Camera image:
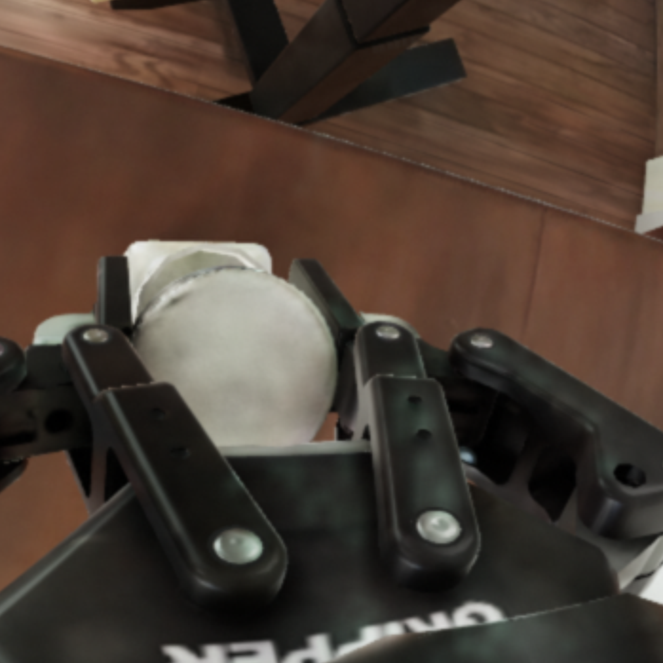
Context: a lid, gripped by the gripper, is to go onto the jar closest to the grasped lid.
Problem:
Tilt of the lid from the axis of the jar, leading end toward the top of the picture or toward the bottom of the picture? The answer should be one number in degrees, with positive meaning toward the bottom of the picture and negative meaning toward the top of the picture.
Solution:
-1

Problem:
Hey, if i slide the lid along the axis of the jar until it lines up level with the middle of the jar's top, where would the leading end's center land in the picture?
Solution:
[206, 358]

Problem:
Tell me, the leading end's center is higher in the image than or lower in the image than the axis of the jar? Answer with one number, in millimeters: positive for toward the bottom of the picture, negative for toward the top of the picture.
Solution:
9.6

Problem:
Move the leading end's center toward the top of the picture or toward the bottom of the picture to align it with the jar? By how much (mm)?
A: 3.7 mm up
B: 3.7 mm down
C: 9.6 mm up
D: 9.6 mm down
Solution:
C

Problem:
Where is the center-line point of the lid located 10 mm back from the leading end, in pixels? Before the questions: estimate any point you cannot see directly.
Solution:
[236, 377]

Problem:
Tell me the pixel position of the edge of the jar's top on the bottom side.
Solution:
[211, 395]

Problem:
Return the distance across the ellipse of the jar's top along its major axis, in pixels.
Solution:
153

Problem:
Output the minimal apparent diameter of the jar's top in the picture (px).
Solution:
148

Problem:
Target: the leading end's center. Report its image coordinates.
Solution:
[227, 371]

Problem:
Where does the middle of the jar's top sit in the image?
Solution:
[210, 320]
